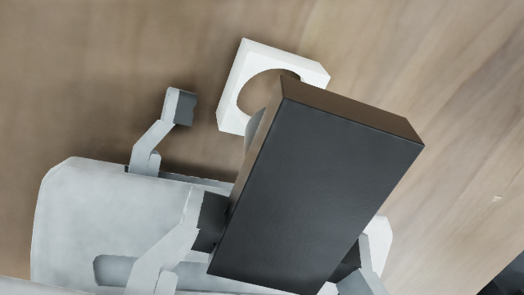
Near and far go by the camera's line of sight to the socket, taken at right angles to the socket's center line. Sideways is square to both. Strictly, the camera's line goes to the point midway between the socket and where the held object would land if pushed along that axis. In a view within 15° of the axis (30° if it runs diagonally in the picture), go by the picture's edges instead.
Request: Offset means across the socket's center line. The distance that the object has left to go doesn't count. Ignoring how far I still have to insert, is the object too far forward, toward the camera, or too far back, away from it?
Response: It's too far back.
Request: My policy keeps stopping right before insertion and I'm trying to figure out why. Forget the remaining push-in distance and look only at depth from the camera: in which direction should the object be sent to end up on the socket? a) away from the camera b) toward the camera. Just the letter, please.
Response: b
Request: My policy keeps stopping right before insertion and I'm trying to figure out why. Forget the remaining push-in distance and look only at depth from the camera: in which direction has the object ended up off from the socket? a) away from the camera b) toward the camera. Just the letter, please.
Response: a
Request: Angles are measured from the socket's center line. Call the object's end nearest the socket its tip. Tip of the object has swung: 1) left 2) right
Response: 2
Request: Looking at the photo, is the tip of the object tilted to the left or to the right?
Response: To the right.
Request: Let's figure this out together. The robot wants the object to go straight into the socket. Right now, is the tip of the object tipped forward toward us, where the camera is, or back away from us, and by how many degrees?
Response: Back away from us, 6 degrees.
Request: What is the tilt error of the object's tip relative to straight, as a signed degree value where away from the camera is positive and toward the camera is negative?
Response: +6°
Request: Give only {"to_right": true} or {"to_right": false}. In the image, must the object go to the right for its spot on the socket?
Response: {"to_right": true}
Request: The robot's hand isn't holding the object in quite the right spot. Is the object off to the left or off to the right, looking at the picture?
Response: It's off to the left.
